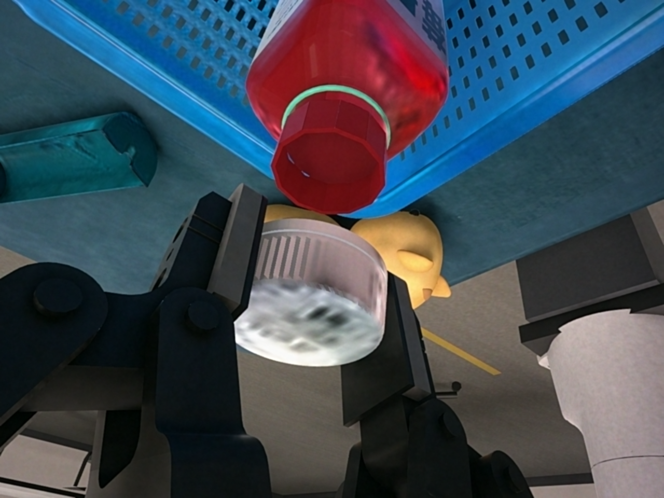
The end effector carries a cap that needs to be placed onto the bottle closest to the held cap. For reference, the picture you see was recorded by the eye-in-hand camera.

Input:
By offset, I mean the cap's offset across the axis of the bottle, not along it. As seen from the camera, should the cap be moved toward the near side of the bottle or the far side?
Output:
near
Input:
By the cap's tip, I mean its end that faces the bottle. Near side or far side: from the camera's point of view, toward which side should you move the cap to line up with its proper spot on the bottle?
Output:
Near side
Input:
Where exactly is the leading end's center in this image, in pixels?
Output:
(308, 273)
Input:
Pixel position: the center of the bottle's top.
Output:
(328, 175)
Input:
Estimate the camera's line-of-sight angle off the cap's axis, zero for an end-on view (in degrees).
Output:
54
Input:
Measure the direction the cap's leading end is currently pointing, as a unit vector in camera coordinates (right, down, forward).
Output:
[0.11, -0.77, 0.63]
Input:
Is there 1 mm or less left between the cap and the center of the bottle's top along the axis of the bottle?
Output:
no
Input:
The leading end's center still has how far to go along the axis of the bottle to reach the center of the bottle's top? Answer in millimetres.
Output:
33.1 mm
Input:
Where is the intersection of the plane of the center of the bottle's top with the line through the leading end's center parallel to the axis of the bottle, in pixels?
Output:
(325, 183)
